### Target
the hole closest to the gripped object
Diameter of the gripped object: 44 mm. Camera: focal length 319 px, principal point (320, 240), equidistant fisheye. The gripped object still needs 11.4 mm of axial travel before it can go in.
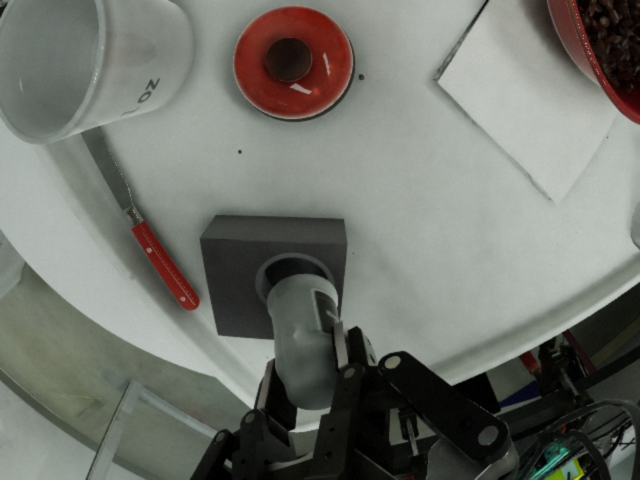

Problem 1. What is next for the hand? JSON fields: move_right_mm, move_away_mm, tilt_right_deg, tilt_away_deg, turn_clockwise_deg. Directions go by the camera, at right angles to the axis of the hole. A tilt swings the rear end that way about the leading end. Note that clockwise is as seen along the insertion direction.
{"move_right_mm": -5.8, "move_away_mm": -1.8, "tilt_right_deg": -9, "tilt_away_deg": -1, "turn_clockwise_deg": 0}
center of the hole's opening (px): (294, 287)
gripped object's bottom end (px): (302, 301)
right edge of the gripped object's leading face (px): (336, 301)
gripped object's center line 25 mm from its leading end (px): (307, 330)
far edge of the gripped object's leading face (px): (299, 326)
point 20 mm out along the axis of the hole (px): (292, 307)
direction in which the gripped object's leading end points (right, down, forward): [-0.14, -0.50, 0.85]
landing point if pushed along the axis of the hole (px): (303, 290)
